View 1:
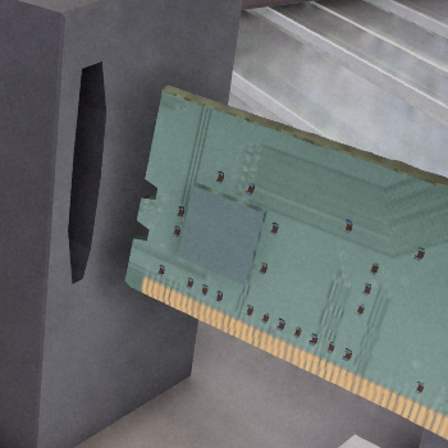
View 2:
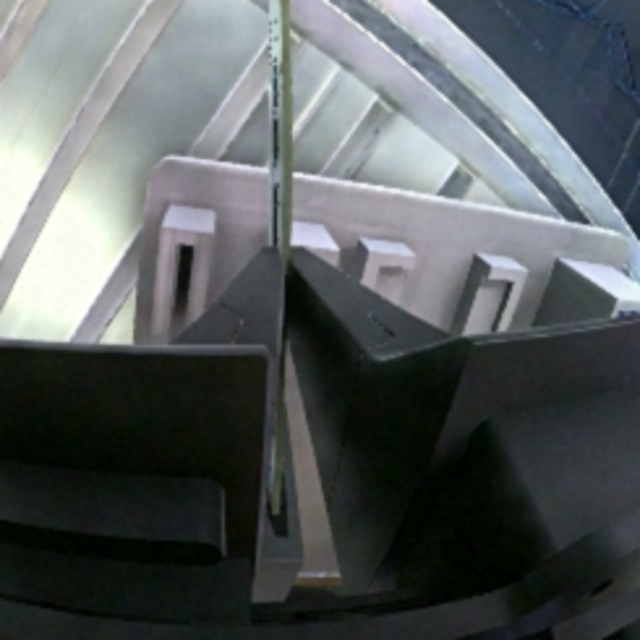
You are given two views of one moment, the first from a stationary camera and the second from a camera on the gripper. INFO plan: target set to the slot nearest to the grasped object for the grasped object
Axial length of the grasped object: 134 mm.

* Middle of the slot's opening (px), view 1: (86, 177)
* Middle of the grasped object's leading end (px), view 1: (143, 189)
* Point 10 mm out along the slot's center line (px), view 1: (145, 203)
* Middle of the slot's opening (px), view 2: (276, 494)
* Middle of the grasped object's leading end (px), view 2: (272, 478)
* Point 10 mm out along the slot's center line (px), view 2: (283, 473)
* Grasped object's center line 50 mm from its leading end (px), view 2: (278, 332)
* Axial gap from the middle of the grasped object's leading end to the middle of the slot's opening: 7 mm
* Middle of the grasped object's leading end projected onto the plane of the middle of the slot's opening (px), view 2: (267, 493)
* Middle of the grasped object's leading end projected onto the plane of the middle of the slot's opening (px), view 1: (100, 171)
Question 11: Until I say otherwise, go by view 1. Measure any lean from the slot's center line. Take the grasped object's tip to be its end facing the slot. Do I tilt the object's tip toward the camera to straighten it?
No.
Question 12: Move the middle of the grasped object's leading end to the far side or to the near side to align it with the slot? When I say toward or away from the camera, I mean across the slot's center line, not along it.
Near side
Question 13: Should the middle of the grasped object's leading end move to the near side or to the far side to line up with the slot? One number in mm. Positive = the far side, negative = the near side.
-2
